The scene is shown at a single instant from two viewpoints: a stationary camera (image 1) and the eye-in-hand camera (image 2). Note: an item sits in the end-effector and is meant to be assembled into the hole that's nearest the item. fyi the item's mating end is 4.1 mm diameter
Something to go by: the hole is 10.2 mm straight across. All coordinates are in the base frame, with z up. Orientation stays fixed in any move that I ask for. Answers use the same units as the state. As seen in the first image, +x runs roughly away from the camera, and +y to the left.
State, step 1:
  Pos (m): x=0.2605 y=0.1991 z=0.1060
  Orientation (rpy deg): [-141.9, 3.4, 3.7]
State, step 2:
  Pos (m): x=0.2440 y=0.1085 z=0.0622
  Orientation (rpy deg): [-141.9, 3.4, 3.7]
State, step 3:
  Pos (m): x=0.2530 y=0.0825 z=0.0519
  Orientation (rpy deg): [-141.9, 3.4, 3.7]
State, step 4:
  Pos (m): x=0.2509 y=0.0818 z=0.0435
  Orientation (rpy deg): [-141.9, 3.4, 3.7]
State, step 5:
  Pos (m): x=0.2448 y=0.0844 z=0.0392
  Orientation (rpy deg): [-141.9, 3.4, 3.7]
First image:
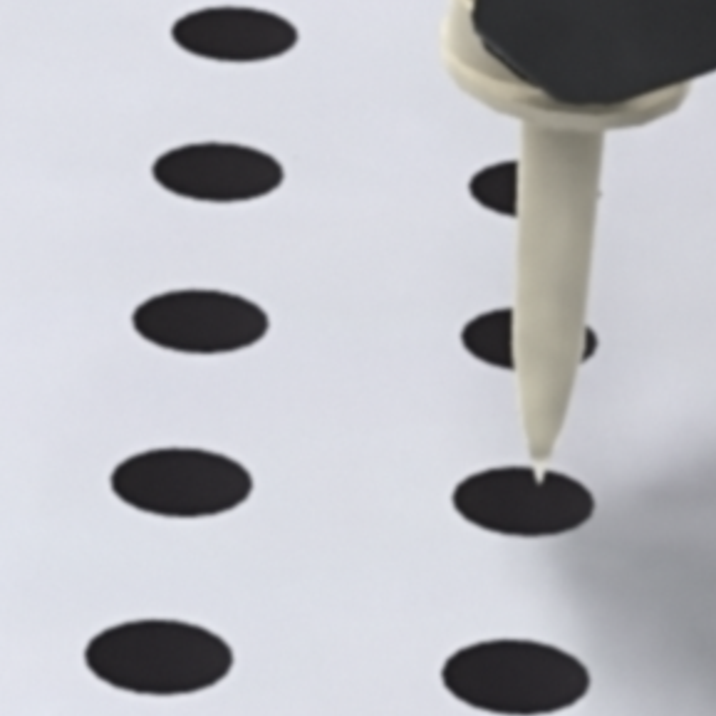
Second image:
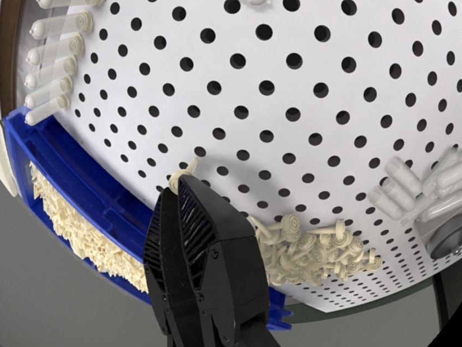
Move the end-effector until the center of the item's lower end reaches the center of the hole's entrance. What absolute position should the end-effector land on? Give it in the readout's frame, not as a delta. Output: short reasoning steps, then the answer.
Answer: Now at x=0.2448 y=0.0844 z=0.0392
Move by x=0.0024 y=0.0013 z=-0.0028
x: 0.2448 + 0.0024 = 0.2472
y: 0.0844 + 0.0013 = 0.0857
z: 0.0392 - 0.0028 = 0.0364
Answer: x=0.2472 y=0.0857 z=0.0364
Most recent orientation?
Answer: [-141.9, 3.4, 3.7]
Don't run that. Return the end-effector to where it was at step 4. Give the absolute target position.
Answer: x=0.2509 y=0.0818 z=0.0435
